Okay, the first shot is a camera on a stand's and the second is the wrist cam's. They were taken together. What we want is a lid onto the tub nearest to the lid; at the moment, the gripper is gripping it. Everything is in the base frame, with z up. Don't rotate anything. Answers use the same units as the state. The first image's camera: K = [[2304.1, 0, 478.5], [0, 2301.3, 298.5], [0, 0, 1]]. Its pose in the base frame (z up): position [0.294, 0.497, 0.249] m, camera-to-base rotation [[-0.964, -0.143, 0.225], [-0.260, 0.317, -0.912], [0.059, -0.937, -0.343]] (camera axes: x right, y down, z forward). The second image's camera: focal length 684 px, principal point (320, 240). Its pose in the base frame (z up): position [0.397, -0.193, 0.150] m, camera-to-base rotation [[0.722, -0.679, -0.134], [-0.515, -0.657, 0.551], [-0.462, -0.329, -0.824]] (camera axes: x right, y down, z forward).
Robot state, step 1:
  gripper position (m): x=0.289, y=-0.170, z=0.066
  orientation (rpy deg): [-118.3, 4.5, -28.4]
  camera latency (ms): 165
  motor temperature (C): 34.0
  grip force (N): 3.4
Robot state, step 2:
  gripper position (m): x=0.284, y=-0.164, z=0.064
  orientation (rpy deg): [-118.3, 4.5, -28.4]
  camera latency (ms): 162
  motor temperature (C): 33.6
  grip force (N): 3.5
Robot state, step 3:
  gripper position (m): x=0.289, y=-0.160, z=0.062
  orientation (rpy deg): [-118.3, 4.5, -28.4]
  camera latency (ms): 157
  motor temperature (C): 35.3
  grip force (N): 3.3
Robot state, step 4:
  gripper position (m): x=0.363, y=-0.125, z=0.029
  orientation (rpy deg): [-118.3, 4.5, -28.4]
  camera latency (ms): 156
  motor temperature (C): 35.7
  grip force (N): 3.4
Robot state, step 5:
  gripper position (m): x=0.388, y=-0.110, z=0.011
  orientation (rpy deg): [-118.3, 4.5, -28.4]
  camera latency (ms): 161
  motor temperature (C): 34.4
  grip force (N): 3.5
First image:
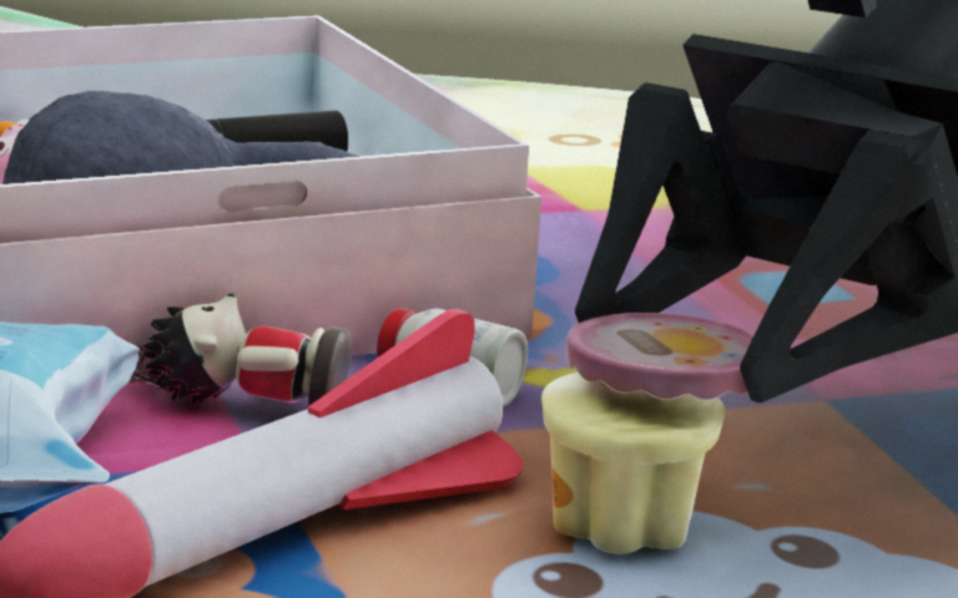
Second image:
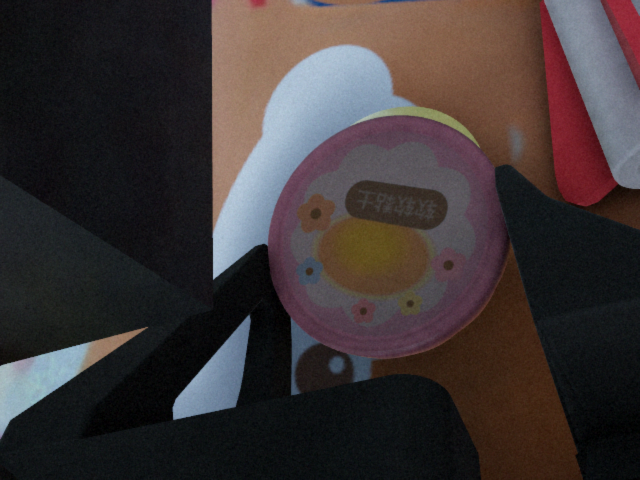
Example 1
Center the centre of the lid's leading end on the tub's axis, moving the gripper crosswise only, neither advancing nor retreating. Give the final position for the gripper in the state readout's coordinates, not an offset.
x=0.394, y=-0.097, z=0.011
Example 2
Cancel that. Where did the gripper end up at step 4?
x=0.363, y=-0.125, z=0.029
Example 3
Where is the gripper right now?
x=0.388, y=-0.110, z=0.011
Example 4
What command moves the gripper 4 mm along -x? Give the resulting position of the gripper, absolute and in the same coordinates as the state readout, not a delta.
x=0.384, y=-0.110, z=0.011
